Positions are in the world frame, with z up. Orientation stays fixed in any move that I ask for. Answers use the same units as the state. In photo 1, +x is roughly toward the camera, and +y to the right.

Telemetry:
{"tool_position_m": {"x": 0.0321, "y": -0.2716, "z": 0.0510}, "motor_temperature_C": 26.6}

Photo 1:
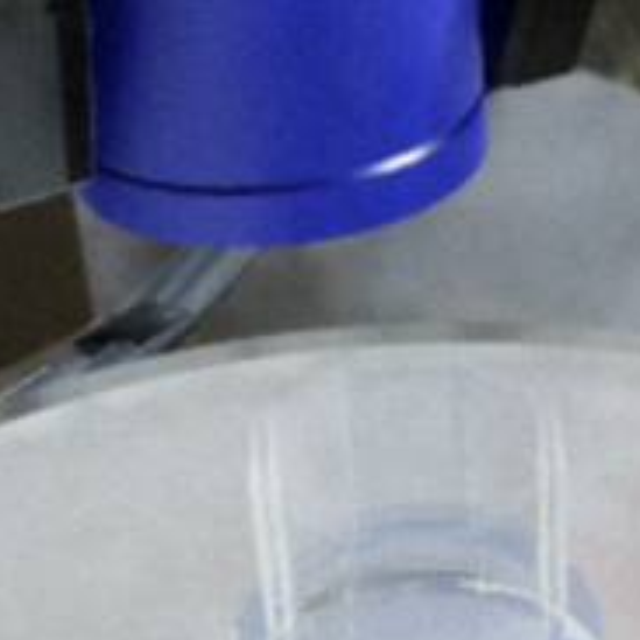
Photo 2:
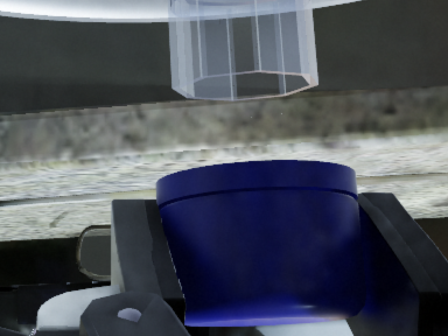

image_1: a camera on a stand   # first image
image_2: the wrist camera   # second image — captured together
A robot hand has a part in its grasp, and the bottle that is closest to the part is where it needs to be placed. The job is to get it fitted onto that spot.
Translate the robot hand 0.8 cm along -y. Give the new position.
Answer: {"x": 0.0321, "y": -0.2796, "z": 0.0510}

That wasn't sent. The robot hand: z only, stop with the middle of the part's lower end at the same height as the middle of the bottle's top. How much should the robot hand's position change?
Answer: {"x": 0.0000, "y": 0.0000, "z": -0.0184}
